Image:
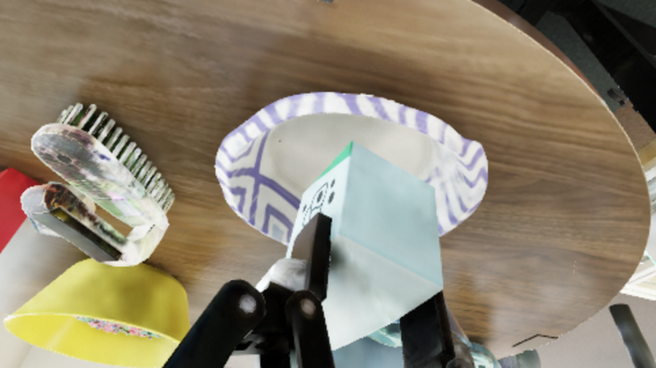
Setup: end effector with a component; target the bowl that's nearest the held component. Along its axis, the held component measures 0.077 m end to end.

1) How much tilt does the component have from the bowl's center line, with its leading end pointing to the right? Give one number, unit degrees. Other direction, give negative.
+5

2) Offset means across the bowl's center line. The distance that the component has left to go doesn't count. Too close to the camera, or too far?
Too close.

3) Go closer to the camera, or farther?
Farther.

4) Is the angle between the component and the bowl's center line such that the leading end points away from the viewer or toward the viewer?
Away

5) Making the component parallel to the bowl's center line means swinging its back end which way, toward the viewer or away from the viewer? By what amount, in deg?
3° away

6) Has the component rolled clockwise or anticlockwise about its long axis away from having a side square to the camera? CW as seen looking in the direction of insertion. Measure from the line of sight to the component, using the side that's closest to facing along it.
Clockwise
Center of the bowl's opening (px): x=348, y=197
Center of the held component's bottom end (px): x=365, y=189
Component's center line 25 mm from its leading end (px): x=361, y=228
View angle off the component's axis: 49°
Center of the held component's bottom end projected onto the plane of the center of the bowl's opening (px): x=365, y=181
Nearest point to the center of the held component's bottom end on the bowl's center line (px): x=348, y=204
